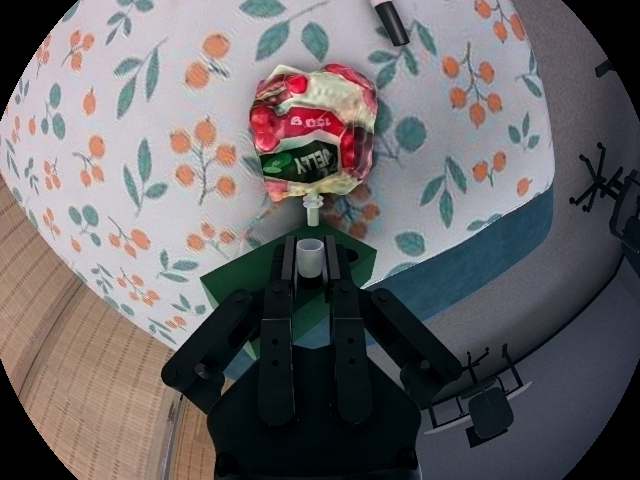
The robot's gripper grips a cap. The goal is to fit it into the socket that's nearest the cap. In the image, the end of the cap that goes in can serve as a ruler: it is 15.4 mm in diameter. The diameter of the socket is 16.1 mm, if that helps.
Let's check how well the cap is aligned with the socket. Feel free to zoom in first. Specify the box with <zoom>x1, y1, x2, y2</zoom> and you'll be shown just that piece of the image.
<zoom>260, 210, 360, 310</zoom>
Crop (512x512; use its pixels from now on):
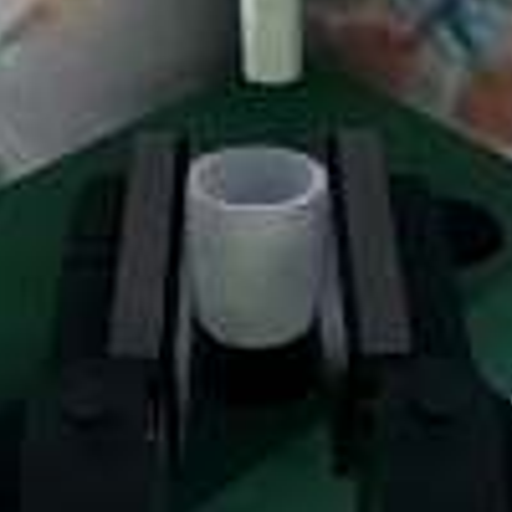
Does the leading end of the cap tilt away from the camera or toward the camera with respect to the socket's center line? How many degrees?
toward, 8.0 degrees
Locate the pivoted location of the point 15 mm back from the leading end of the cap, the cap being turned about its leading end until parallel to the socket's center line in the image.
(256, 224)
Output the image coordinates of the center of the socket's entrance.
(257, 362)
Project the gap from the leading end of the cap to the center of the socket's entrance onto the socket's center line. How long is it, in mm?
9.5 mm
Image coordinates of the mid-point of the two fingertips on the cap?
(255, 225)
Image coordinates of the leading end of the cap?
(255, 319)
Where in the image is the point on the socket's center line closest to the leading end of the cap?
(257, 308)
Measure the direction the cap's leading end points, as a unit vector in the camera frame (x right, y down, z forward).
[-0.02, 0.89, 0.45]
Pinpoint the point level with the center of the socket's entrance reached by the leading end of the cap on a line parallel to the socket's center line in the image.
(255, 373)
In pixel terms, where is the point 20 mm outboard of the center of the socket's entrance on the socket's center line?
(257, 243)
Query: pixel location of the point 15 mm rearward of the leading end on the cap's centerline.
(255, 214)
